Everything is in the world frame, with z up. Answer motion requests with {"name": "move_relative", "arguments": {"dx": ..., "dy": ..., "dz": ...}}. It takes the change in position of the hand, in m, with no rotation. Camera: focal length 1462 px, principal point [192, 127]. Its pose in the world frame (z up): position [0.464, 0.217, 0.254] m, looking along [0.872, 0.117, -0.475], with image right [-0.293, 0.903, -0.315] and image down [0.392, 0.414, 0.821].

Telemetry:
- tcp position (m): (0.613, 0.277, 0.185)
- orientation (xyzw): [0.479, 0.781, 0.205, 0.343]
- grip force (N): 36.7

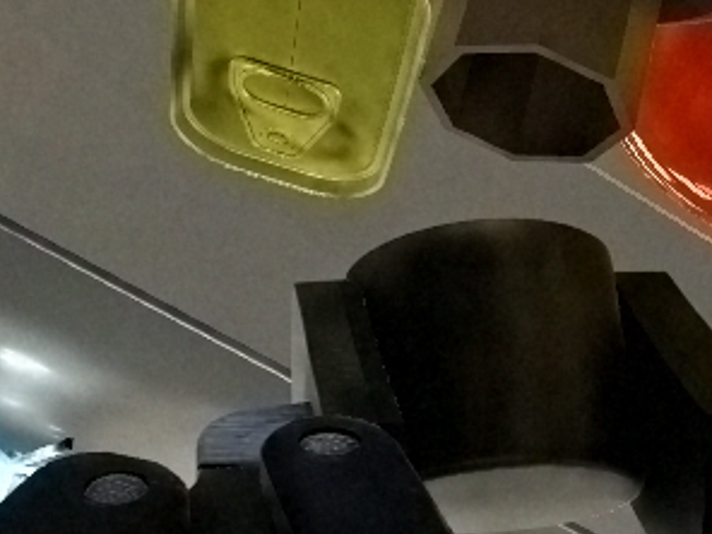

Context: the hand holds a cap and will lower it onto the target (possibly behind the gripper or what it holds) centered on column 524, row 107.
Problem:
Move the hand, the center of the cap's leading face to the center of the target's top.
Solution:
{"name": "move_relative", "arguments": {"dx": -0.005, "dy": -0.001, "dz": -0.020}}
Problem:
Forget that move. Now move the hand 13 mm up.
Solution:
{"name": "move_relative", "arguments": {"dx": 0.000, "dy": 0.000, "dz": 0.013}}
